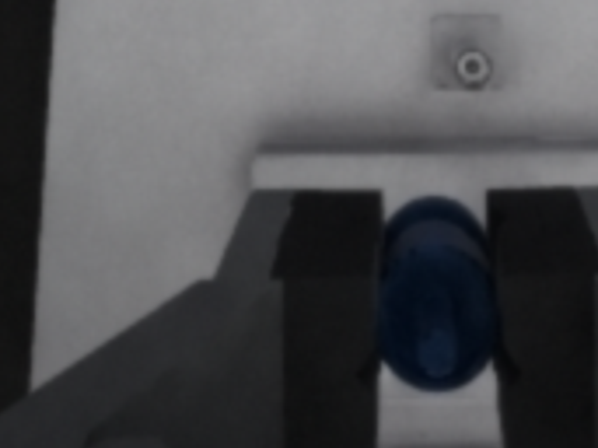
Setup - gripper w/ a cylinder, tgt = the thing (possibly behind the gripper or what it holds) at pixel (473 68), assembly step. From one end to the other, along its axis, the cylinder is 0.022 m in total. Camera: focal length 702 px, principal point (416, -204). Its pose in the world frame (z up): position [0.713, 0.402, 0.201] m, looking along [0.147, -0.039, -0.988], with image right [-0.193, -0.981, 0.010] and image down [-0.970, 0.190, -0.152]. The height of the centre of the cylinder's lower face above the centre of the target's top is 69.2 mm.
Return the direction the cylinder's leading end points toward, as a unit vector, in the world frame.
[-0.10, 0.00, -1.00]

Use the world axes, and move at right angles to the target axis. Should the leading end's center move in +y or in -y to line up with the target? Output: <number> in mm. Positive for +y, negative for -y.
-12.4

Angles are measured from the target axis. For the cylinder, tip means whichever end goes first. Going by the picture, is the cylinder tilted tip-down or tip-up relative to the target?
tip-down

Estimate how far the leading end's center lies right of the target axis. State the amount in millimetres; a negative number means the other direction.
-11.3

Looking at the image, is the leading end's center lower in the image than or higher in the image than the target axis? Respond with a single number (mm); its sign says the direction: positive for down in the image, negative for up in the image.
7.0

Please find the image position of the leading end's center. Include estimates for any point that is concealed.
(433, 259)

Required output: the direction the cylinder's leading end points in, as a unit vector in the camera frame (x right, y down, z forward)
[0.01, 0.24, 0.97]

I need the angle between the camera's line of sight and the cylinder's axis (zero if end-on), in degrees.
19

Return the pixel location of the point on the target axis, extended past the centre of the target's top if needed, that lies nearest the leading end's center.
(523, 197)

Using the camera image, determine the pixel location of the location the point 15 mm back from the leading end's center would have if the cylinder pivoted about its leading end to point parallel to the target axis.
(438, 333)

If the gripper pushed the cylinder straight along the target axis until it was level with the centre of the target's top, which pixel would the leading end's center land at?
(422, 102)

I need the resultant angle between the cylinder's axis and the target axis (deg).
6
